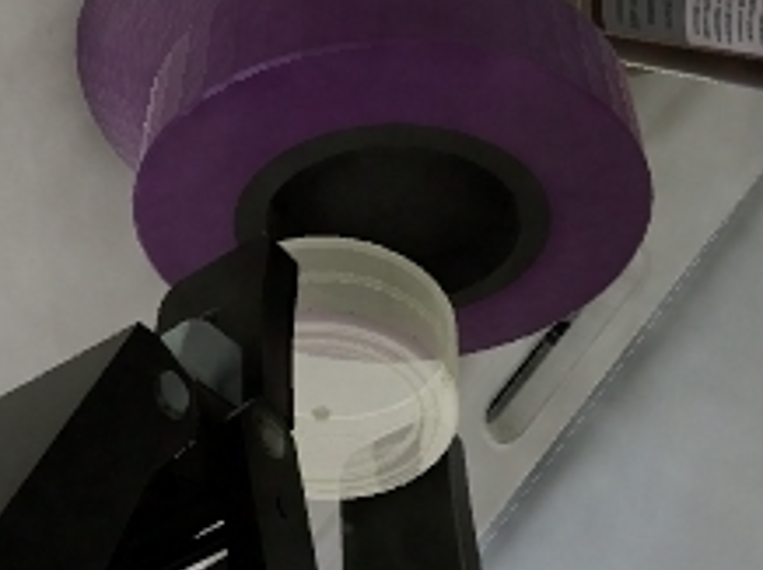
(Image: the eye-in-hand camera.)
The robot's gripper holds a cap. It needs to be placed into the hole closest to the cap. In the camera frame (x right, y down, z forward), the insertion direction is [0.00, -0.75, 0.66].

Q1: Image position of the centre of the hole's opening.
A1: [392, 231]
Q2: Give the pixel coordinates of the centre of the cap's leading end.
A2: [328, 334]
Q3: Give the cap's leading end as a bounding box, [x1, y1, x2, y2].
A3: [199, 236, 455, 418]
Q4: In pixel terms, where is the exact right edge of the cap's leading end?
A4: [456, 336]
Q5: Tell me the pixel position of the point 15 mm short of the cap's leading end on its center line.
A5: [322, 401]
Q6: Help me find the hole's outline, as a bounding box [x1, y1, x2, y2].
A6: [263, 145, 520, 303]
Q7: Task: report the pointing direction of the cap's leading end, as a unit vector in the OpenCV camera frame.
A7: [0.03, -0.59, 0.81]
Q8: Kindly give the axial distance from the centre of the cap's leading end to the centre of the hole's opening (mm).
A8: 22.7 mm
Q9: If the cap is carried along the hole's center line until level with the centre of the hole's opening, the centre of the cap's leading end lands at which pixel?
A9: [330, 228]
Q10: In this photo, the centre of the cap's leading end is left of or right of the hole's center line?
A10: Left
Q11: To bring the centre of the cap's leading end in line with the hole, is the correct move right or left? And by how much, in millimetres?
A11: Right, 11.5 mm
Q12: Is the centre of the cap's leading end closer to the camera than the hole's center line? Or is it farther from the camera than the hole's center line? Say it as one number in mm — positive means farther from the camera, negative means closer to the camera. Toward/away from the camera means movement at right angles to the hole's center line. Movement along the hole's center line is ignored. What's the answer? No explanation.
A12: -1.0
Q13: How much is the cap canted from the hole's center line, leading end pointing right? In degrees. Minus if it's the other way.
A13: +2
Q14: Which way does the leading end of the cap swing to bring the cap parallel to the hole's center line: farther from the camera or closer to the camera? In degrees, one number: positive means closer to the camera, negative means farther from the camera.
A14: +12
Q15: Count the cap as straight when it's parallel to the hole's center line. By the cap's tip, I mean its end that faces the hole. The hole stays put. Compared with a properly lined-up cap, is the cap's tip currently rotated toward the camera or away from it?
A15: The tip is rotated 12° away from the camera.
